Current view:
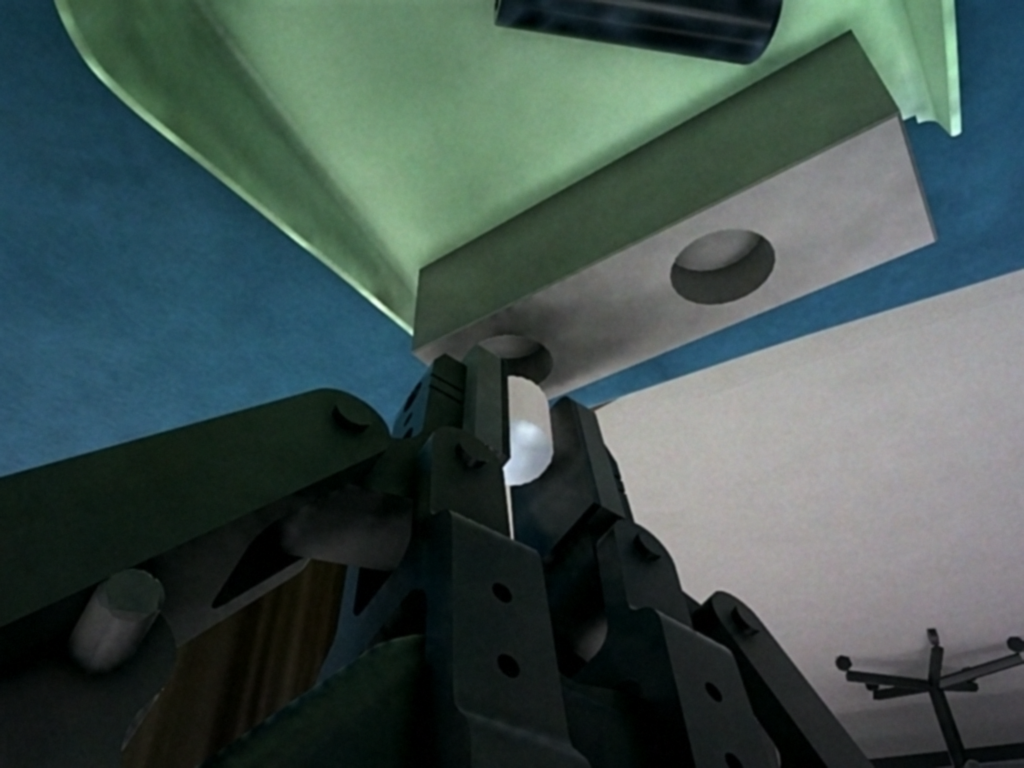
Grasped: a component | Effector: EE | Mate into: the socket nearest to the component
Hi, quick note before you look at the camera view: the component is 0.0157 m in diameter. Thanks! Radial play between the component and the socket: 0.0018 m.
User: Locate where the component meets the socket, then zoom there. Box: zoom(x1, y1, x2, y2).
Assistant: zoom(380, 260, 660, 540)
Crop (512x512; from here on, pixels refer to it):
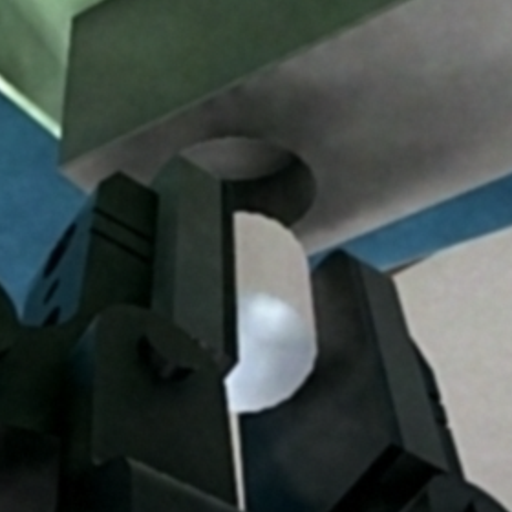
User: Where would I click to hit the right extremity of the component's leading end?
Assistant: (308, 270)
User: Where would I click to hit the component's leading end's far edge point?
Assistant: (239, 329)
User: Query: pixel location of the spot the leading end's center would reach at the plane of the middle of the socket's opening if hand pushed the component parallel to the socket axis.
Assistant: (237, 188)
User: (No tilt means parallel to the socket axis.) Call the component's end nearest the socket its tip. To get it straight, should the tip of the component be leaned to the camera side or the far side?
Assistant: Lean it 22.9° to the camera side.
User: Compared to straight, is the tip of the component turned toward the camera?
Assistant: No
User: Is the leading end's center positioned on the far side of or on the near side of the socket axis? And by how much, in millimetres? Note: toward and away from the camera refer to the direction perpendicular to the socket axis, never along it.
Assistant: 0.6 mm to the near side
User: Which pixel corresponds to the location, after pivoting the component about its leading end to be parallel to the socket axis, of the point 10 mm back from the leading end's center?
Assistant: (239, 346)
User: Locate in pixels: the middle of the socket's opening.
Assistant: (235, 191)
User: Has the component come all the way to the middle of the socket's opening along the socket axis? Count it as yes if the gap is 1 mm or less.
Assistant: No
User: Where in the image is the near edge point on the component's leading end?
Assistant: (237, 210)
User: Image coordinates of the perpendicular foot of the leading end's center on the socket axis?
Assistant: (236, 274)
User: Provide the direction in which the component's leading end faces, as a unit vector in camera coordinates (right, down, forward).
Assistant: [-0.01, -0.49, 0.87]
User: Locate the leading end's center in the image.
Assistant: (238, 271)
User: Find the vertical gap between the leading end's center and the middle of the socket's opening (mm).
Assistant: 12.3
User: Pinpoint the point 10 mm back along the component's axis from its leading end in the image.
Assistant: (239, 320)
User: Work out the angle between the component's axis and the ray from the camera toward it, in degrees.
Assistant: 31.3
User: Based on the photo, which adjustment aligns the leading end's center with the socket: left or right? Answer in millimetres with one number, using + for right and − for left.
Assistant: -0.2
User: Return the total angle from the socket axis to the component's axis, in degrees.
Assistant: 22.9
